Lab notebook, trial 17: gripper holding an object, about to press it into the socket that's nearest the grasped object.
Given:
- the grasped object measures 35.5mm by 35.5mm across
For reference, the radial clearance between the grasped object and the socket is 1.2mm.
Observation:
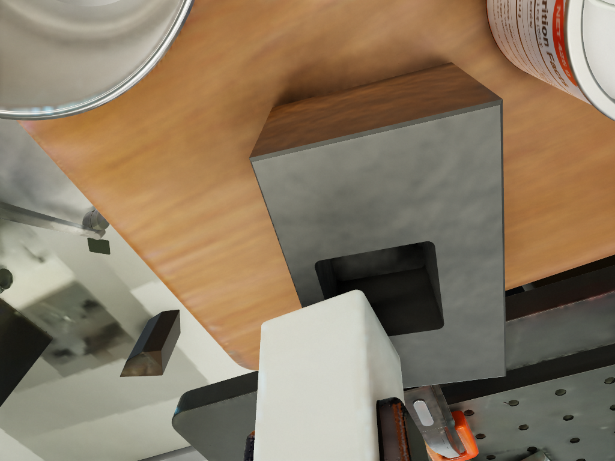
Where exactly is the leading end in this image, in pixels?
(332, 340)
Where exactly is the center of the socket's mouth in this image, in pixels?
(381, 296)
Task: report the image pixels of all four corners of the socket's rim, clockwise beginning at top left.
(312, 261), (434, 239), (444, 328), (338, 343)
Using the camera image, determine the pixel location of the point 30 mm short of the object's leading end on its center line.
(334, 424)
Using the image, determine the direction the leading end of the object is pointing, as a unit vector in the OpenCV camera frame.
[0.03, -0.54, 0.84]
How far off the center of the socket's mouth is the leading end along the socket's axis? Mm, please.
9.1 mm
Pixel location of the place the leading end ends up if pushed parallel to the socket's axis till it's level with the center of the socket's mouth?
(332, 320)
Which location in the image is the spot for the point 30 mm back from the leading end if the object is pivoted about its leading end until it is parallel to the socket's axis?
(331, 424)
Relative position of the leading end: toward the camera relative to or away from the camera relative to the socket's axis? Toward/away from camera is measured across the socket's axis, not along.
away
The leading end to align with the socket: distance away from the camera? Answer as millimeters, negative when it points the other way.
-10.0
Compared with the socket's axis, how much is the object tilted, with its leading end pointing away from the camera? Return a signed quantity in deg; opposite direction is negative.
-0.6
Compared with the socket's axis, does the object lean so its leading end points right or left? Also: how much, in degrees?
left, 1.1°
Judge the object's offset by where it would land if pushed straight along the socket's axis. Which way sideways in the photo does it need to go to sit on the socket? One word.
right
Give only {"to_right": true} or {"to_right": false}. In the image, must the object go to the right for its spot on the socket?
{"to_right": true}
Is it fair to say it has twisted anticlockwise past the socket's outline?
Yes
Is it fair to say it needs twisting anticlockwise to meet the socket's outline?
No
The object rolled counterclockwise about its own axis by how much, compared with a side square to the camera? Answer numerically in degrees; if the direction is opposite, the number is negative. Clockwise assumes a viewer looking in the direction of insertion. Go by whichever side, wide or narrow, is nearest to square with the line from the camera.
+24.0
